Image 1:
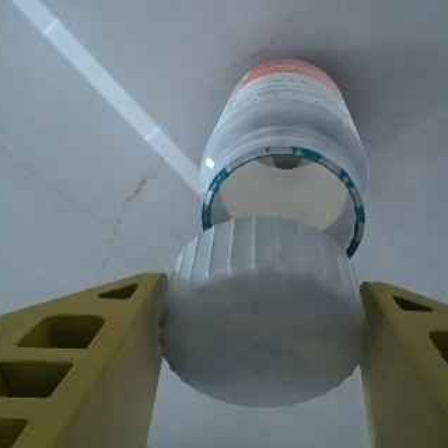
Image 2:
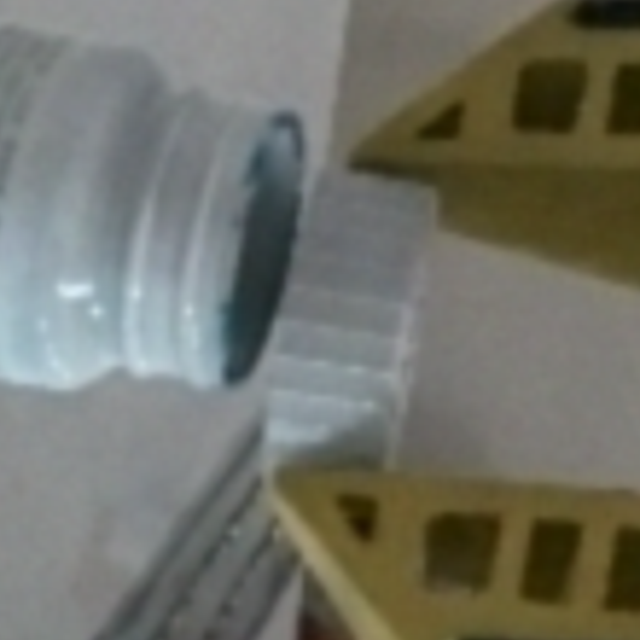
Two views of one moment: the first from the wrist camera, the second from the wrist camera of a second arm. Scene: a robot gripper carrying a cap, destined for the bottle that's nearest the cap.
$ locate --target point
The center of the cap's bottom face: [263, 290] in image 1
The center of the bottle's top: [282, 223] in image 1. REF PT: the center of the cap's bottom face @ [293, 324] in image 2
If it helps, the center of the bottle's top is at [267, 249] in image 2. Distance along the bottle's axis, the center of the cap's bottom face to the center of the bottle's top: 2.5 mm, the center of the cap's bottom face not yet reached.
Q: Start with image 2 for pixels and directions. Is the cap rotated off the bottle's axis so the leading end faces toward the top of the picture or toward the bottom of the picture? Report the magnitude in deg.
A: down, 2°

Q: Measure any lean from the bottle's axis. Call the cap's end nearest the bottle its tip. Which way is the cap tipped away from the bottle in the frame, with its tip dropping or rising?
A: dropping

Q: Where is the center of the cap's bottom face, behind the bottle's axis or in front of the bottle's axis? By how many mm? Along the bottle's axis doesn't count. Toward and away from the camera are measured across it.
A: behind, 14.2 mm

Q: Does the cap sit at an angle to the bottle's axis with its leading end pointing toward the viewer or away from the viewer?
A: toward

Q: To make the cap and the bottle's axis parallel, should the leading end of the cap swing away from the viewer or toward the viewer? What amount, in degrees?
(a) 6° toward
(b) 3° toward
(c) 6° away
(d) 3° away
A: c

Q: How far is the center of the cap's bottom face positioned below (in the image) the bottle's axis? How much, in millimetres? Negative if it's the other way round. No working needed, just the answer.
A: +8.8

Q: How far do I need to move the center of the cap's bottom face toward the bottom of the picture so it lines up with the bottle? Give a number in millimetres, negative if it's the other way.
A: -8.8

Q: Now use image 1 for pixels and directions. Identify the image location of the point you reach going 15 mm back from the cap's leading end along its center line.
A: [263, 346]

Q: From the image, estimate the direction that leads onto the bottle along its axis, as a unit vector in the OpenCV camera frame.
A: [0.07, -0.41, 0.91]

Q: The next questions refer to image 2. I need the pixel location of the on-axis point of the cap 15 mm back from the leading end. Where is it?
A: [409, 343]

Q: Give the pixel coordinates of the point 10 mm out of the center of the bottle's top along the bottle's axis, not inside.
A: [346, 265]

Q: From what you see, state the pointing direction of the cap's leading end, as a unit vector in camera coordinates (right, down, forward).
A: [-0.97, -0.17, -0.16]

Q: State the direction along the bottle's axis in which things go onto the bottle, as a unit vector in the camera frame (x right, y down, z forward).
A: [-0.98, -0.20, -0.06]

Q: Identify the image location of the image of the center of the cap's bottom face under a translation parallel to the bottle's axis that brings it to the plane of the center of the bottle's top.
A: [275, 321]

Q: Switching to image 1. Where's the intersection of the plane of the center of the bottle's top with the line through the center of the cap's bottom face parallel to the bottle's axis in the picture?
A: [263, 283]

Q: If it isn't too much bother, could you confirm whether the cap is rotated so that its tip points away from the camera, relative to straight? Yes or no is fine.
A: No
